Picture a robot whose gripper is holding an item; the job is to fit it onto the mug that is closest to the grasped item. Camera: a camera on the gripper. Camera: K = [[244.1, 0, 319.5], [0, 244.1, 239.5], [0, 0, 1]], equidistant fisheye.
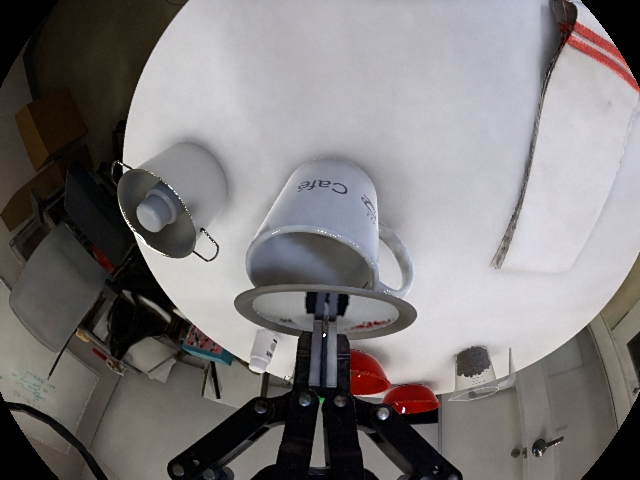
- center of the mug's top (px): (309, 282)
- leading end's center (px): (325, 316)
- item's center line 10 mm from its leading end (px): (323, 333)
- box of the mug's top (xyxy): [244, 228, 377, 319]
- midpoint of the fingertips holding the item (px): (323, 328)
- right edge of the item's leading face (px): (397, 321)
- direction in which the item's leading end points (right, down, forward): [0.08, -0.82, 0.56]
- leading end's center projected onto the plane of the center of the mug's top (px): (329, 289)
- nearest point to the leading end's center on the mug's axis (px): (302, 309)

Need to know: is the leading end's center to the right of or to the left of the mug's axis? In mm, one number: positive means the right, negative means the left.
13

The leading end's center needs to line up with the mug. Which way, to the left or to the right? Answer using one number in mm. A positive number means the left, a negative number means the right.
13

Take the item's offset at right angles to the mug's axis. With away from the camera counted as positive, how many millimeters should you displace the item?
-2 mm

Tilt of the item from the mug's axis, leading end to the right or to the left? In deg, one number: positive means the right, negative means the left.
-7

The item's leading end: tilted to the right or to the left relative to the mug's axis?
left

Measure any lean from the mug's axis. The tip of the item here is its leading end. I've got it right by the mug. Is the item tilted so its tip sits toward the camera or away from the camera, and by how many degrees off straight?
Tip toward the camera, 15°
